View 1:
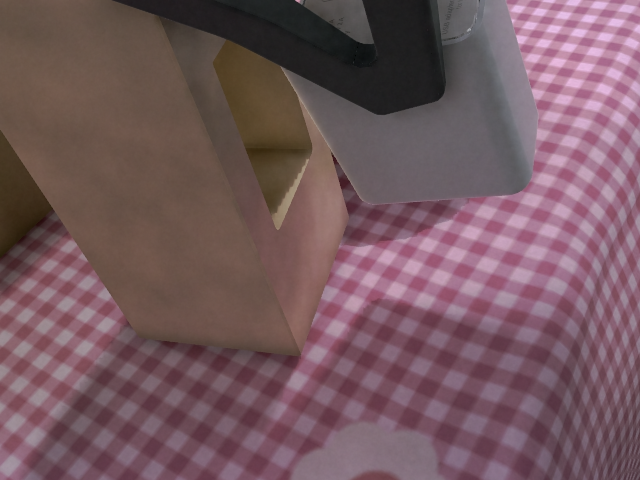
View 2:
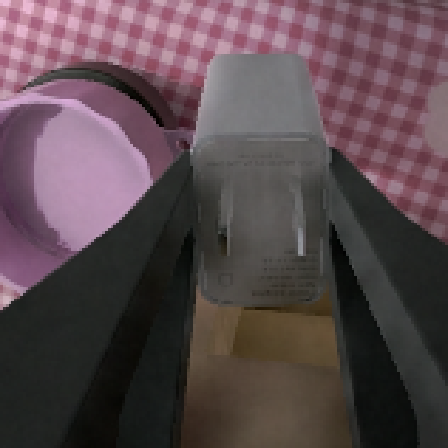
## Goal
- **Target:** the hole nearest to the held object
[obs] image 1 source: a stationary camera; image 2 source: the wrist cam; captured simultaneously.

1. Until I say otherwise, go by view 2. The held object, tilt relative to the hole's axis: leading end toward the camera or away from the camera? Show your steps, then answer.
If it were straight, the held object would be seen about 60° from end-on
It's seen about 51° from end-on
Its back end leans 60 - 51 = 9° toward the camera, so its leading end points away from the camera
Answer: away
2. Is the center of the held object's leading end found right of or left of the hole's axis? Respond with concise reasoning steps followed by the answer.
Leading end at [261, 236], hole at [285, 289]
Gap along the axis ≈ 12.1 mm
Pushed straight in, it lands at [261, 281]
Its miss has a component of 23.9 px left
Scale that way ≈ 4.11 px/mm
Offset = 23.9 / 4.11 = 5.8 mm
Answer: left
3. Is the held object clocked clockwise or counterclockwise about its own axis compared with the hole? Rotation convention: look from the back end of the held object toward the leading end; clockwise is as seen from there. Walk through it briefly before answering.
Across its leading end, its midline runs from [213, 236] to [308, 235]
Matched to the hole, that would run from [214, 232] to [308, 240]
So it's rolled about 8° counterclockwise
Answer: counterclockwise
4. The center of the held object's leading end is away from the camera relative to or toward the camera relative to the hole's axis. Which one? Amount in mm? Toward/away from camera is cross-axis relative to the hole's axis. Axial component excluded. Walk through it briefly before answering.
View 2: leading end at [261, 236], hole at [285, 289]
View 1: leading end at [332, 103], hole at [270, 112]
Let g be the gap along the axis, d the offset away from view 2's camera, and s the offset to the right in view 2
s ≈ -5.8 mm
In view 2 it looks 11.5 mm out along the axis: 0.83 g + 0.56 d + 0.01 s = 11.5
In view 1 it looks -2.1 mm across the axis (down is positive): 0.71 d + 0.7 s = -2.1
Solving: g = 12.1 mm, d = 2.8 mm
Answer: 2.8 mm away
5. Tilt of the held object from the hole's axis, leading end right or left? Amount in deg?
1 degree right
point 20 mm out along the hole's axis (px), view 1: [357, 112]
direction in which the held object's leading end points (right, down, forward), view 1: [-0.89, 0.04, 0.46]
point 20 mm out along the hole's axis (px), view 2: [285, 212]
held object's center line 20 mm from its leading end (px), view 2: [259, 165]
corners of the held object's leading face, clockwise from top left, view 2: [218, 185], [300, 184], [319, 306], [206, 307]
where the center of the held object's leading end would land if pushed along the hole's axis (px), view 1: [281, 103]
